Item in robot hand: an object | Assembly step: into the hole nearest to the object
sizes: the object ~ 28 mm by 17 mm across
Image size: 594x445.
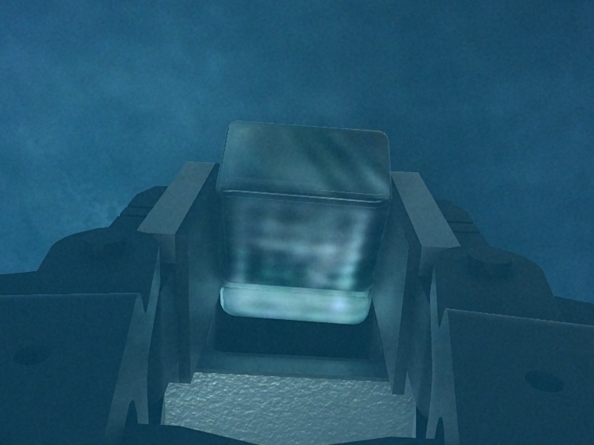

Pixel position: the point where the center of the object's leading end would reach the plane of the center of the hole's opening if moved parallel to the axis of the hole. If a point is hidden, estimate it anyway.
(293, 314)
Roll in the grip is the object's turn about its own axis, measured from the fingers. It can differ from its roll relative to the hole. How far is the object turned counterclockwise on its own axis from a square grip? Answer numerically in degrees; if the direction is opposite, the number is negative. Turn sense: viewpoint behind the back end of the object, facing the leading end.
-1
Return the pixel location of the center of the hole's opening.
(294, 325)
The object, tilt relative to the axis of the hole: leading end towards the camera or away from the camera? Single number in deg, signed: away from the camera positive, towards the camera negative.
+29
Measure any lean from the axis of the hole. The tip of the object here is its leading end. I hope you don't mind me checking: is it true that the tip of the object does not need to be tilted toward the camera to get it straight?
No
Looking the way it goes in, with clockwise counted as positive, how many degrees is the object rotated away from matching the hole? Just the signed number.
+2
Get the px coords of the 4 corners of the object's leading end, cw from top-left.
(232, 252), (363, 261), (364, 329), (221, 319)
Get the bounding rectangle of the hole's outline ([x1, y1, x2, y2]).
[203, 295, 385, 360]
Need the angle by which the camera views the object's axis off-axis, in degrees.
35°
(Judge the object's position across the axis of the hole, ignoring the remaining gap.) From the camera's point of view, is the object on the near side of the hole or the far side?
The far side.
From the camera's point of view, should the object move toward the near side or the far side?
Toward the near side.
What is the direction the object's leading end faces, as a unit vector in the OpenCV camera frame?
[-0.05, 0.65, 0.76]
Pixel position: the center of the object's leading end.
(295, 289)
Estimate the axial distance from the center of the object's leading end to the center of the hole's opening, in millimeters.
6 mm
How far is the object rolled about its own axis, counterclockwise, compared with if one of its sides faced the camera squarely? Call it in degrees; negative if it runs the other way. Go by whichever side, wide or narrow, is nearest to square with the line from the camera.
+1
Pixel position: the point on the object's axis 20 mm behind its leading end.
(301, 223)
